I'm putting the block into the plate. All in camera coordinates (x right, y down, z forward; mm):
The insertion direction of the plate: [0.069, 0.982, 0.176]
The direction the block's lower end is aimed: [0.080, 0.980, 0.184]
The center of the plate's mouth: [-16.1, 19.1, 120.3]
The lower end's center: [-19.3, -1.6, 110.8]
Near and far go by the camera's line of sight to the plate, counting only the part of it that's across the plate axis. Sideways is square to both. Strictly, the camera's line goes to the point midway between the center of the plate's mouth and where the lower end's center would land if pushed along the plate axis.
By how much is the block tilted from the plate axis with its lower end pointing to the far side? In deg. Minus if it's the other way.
0.4
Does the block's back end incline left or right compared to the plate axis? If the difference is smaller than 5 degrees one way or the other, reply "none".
none
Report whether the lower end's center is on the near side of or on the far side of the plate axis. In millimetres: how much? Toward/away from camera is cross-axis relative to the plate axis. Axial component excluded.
5.3 mm to the near side
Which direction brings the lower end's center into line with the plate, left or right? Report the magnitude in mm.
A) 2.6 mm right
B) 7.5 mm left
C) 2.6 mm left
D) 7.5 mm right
A
